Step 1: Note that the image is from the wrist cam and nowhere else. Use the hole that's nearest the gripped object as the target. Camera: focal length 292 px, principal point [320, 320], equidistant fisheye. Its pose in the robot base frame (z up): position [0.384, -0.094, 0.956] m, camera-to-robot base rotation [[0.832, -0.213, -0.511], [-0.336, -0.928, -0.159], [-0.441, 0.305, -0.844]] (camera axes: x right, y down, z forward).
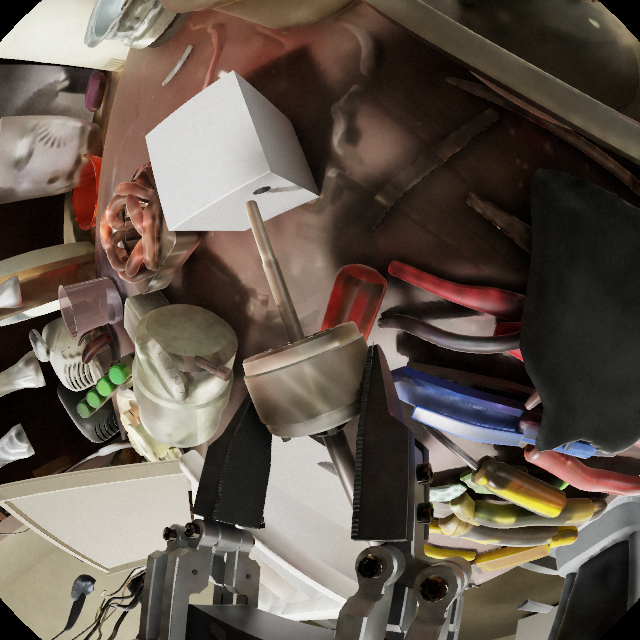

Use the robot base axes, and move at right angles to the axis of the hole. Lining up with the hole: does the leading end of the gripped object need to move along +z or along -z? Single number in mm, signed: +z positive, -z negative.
-6.2

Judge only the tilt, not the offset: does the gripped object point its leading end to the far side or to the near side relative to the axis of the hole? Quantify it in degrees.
10° to the far side

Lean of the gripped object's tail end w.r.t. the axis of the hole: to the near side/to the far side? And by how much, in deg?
10° to the near side

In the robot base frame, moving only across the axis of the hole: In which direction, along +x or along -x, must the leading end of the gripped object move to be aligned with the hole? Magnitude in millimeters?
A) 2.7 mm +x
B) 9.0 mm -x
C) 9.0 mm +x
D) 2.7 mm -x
A

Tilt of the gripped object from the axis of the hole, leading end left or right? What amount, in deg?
1° right

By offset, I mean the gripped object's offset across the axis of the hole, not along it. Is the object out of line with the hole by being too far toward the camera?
Yes

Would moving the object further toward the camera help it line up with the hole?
No

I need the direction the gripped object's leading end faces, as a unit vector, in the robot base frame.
[-0.09, 0.98, -0.15]

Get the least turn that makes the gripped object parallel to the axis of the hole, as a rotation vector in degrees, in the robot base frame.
[9, 0, -5]

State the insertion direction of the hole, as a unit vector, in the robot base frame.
[0.00, 1.00, 0.00]
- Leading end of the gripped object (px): [250, 202]
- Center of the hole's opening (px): [261, 190]
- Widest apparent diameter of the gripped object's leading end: 13 px
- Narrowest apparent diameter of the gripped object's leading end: 6 px
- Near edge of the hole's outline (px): [261, 187]
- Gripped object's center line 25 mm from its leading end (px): [270, 262]
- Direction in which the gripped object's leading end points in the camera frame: [-0.34, -0.94, 0.02]
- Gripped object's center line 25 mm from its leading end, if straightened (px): [271, 264]
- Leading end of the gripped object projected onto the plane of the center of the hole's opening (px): [246, 192]
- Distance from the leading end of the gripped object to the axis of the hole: 6.8 mm
